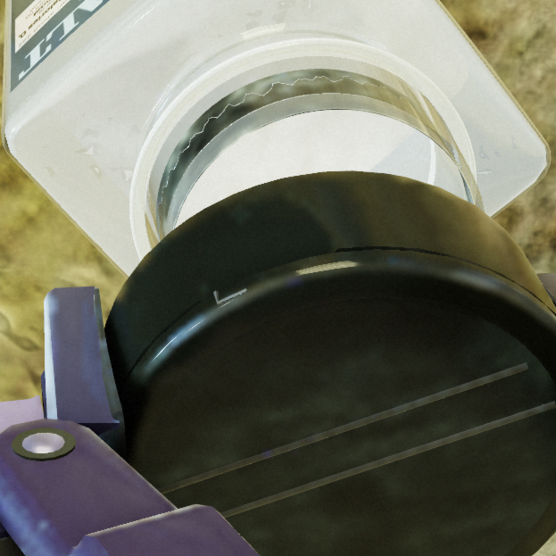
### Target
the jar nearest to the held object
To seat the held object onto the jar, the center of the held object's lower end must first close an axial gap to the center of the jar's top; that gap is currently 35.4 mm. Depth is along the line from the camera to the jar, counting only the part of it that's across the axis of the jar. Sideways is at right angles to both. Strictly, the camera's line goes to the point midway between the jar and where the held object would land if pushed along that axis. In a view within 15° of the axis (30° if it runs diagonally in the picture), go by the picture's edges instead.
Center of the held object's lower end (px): [319, 358]
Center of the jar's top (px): [323, 251]
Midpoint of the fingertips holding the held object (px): [304, 339]
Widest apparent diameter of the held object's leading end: 450 px
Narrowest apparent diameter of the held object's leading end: 344 px
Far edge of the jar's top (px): [374, 376]
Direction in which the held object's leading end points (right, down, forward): [-0.01, -0.50, 0.87]
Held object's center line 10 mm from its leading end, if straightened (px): [337, 405]
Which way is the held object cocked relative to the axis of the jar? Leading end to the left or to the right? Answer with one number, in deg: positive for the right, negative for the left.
2.7
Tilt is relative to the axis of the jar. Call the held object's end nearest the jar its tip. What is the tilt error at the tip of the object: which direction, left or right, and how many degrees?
Right, 2.7°
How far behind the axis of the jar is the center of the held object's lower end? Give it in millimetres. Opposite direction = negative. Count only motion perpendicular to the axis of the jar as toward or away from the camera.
-7
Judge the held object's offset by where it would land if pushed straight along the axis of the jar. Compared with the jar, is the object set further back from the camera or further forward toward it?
Further forward
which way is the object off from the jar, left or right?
left
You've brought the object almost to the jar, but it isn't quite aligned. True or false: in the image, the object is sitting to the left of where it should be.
True
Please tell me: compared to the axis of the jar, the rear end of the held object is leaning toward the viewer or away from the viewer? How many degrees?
Away, 4.8°
